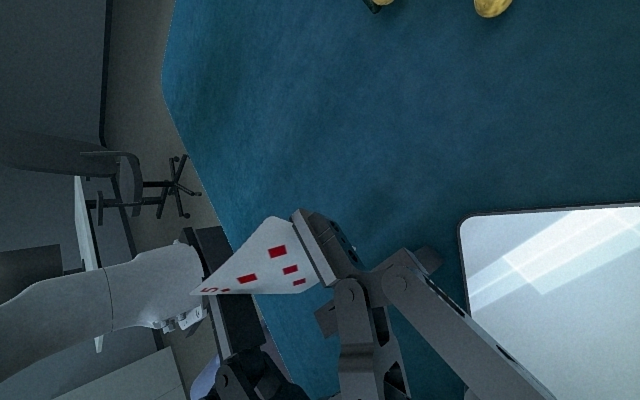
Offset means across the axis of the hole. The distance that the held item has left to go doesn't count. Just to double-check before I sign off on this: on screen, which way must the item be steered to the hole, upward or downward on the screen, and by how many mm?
Downward, 8.6 mm
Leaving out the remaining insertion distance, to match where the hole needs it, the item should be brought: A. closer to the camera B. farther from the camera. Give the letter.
A
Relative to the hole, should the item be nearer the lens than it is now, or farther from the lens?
Nearer
